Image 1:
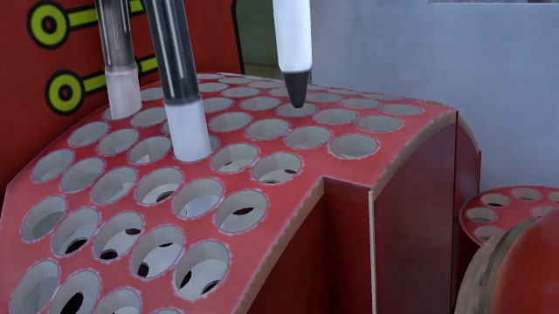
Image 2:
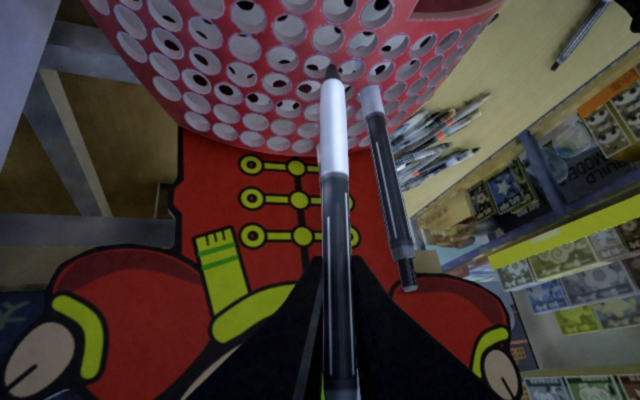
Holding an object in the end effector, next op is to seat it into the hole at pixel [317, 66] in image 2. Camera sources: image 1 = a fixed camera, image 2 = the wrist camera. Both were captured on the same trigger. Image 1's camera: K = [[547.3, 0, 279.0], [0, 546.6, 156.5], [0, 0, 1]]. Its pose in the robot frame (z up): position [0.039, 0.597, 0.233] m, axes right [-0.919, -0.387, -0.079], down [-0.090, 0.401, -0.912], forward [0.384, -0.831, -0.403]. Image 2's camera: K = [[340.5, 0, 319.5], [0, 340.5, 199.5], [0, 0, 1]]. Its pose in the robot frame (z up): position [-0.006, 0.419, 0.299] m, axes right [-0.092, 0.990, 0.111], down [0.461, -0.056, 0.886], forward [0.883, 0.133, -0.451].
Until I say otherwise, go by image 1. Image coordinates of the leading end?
(298, 107)
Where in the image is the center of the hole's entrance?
(296, 109)
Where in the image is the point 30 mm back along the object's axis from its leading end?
(291, 7)
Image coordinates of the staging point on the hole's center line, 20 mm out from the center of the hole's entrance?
(292, 48)
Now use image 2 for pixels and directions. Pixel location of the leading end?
(331, 66)
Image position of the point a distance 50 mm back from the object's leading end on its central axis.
(334, 161)
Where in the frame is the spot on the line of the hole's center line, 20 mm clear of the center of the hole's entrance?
(323, 99)
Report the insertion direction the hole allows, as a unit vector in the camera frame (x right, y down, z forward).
[-0.11, -0.89, 0.45]
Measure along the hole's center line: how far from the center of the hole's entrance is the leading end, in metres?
0.0029 m
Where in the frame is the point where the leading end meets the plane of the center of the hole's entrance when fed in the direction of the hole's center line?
(331, 61)
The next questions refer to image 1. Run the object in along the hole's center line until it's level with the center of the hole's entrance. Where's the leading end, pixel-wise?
(298, 116)
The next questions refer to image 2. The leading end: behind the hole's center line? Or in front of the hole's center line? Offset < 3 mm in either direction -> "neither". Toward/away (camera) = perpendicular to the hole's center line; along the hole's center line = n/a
neither
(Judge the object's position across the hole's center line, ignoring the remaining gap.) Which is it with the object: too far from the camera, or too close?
Too close to the camera, 1.6 mm.
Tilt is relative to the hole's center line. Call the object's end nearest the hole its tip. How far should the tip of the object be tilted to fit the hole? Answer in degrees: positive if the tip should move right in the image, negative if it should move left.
-6.3°
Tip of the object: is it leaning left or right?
Right.
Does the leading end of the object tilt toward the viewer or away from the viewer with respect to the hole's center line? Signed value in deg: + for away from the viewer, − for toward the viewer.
-0.9
